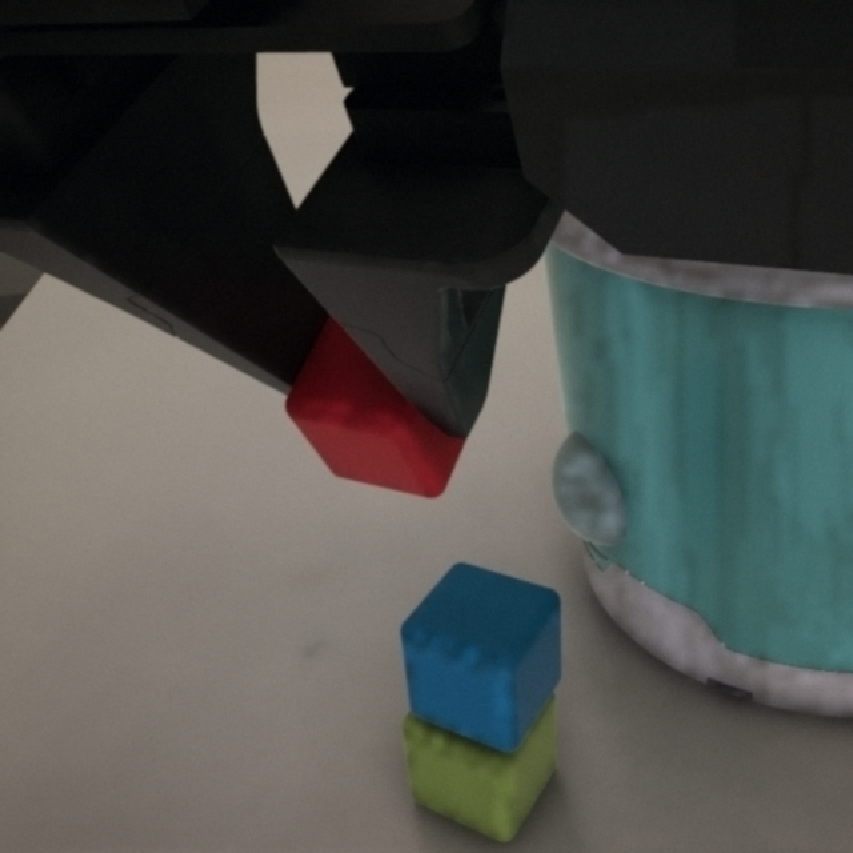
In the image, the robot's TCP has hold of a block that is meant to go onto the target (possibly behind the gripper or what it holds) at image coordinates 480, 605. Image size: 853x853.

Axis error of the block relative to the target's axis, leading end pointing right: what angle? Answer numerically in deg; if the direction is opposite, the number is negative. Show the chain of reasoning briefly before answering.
Leading end at (411, 435)
20 mm back along its center line: (377, 376)
If it were straight, that would be at (402, 342)
The difference has a component of 26.1 px left
At about 5.48 px/mm, that's 26.1 / 5.48 = 4.8 mm
Its upper end leans asin(4.8 / 20) = 14° that way, so its leading end points right
=> 14
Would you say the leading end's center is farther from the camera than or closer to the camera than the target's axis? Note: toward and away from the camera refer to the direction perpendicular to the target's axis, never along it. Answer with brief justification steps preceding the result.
Leading end at (411, 435), target at (480, 605)
Gap along the axis ≈ 37.1 mm
Pushed straight on, it lands at (427, 584)
Its miss has a component of 25.3 px farther from the camera
Scale that way ≈ 3.06 px/mm
Offset = 25.3 / 3.06 = 8.3 mm
=> Farther
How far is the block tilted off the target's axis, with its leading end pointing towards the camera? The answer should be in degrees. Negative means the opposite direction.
-26
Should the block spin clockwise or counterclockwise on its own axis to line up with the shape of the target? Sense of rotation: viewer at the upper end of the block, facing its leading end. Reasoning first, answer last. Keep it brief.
Across its leading end, its midline runs from (386, 491) to (436, 382)
Matched to the target, that would run from (382, 491) to (439, 382)
So it's rolled about 3° counterclockwise
=> Clockwise
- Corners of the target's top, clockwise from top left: (456, 556), (561, 587), (507, 662), (397, 623)
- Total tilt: 29°
